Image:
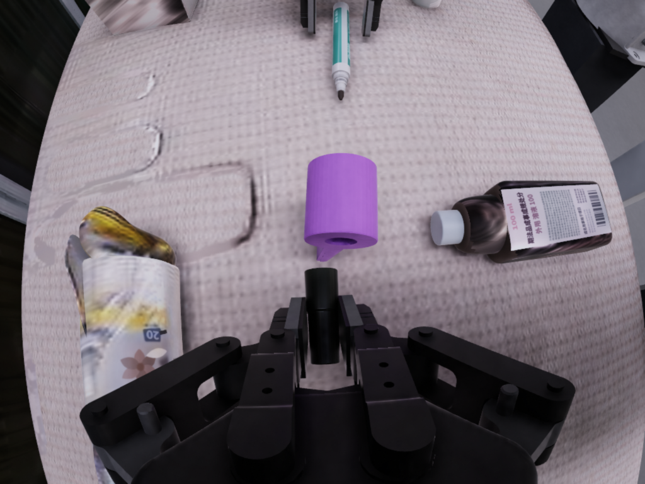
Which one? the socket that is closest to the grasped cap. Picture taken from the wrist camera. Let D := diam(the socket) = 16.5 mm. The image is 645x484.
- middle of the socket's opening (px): (340, 241)
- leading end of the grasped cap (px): (320, 270)
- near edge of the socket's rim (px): (341, 237)
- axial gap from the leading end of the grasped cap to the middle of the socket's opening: 16.2 mm
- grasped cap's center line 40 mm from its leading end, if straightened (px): (317, 355)
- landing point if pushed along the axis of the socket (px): (322, 237)
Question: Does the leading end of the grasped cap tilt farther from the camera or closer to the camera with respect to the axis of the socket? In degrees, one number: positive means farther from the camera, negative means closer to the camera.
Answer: 3.1
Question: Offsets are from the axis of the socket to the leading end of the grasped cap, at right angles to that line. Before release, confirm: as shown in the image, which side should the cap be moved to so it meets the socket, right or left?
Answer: Right
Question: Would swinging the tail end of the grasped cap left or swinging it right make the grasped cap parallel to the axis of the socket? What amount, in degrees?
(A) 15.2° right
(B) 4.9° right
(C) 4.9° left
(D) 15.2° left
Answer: C
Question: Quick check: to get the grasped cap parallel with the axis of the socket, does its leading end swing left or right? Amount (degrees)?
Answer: right, 4.9°
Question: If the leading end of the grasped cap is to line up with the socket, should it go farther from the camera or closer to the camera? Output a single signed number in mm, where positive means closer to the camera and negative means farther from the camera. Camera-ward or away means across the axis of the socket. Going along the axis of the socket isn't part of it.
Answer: -7.2
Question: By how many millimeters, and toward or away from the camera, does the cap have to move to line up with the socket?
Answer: 7.2 mm away from the camera.
